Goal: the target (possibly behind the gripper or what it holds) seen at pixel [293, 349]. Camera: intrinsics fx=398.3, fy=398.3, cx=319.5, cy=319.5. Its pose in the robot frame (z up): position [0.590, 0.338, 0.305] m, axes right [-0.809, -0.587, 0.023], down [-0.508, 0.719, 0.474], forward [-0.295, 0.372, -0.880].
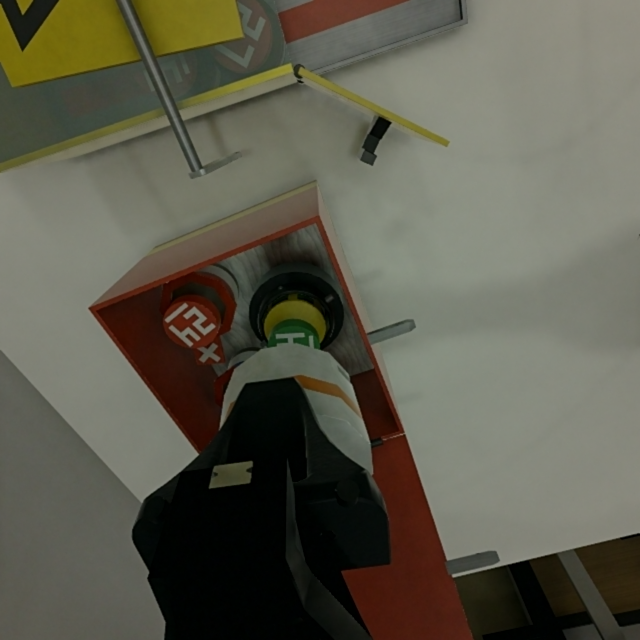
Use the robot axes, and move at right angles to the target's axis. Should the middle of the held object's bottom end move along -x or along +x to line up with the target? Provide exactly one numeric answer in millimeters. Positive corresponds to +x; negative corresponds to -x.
-2.5
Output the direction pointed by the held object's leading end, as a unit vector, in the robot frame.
[0.07, 0.07, -1.00]
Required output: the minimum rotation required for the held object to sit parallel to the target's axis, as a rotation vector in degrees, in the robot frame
[-4, 4, 0]
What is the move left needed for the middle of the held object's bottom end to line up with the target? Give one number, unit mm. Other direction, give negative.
-0.5
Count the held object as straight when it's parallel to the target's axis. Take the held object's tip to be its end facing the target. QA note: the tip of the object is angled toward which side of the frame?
Left
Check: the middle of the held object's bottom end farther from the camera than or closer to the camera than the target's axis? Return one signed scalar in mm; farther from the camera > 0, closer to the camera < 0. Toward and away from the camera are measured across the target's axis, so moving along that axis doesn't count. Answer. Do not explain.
-4.1
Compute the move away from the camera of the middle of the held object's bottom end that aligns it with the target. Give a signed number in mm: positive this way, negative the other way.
4.1
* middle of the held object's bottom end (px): (289, 397)
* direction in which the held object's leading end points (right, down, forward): [-0.12, -0.46, 0.88]
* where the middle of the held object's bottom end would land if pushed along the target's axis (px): (293, 343)
